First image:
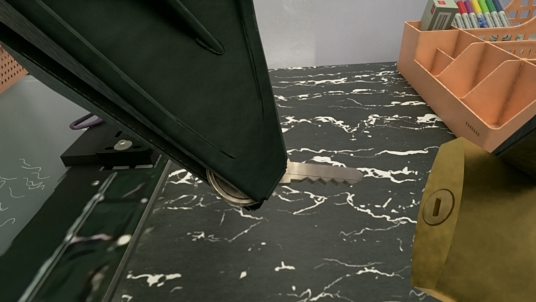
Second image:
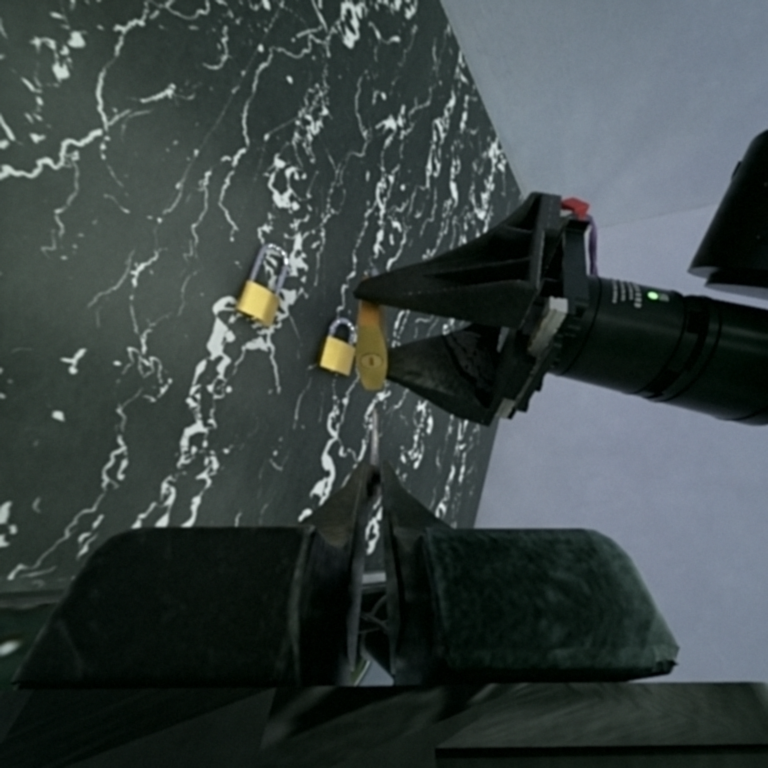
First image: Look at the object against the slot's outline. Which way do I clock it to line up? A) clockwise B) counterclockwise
A
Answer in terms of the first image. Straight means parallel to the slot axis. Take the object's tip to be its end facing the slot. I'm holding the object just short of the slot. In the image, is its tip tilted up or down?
Up
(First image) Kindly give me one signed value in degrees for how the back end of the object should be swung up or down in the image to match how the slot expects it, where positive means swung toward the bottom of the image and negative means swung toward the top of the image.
-19.6°
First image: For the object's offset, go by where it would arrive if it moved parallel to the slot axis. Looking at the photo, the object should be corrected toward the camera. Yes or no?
No
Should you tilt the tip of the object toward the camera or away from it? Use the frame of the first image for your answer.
toward
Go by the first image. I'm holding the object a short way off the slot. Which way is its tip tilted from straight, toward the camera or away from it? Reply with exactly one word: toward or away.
away
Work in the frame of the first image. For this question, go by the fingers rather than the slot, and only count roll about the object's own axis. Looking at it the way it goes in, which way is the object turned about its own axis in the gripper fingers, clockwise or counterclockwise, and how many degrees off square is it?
14.6° counterclockwise
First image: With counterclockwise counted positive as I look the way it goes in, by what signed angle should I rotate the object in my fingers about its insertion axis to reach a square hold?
-14.6°
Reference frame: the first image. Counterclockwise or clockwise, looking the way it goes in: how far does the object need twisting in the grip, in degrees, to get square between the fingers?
clockwise, 14.6 degrees
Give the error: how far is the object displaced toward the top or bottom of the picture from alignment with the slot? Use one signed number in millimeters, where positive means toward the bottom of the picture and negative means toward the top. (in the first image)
+2.1 mm
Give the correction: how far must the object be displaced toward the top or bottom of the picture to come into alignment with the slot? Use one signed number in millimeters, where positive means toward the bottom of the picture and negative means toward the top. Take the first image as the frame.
-2.1 mm
